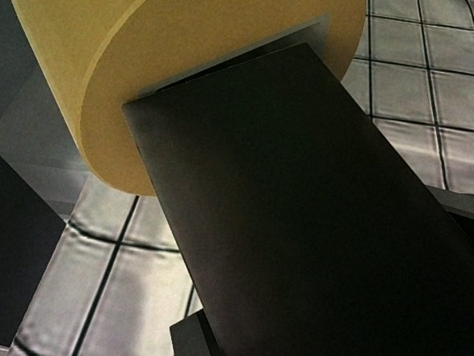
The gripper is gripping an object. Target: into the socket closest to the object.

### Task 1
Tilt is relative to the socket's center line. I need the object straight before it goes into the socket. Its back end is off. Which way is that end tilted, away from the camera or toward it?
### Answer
Toward the camera.

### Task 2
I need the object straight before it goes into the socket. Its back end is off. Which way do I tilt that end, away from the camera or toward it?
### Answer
Away from the camera.

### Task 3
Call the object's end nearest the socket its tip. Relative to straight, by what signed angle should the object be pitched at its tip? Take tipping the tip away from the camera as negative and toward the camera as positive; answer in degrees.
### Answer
+2°

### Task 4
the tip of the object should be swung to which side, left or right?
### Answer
left

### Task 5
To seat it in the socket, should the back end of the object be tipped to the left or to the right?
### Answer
right

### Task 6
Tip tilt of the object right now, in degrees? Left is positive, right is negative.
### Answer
-5°

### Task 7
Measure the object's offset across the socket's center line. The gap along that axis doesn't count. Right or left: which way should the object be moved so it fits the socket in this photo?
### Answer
right

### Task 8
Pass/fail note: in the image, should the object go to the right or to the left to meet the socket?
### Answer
To the right

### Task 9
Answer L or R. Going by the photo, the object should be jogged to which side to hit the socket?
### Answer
R

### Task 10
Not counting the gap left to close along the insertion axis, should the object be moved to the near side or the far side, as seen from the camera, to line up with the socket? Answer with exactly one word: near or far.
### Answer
far

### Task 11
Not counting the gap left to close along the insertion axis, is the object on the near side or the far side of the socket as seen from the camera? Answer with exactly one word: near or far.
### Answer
near

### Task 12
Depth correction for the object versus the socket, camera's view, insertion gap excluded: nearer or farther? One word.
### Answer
farther
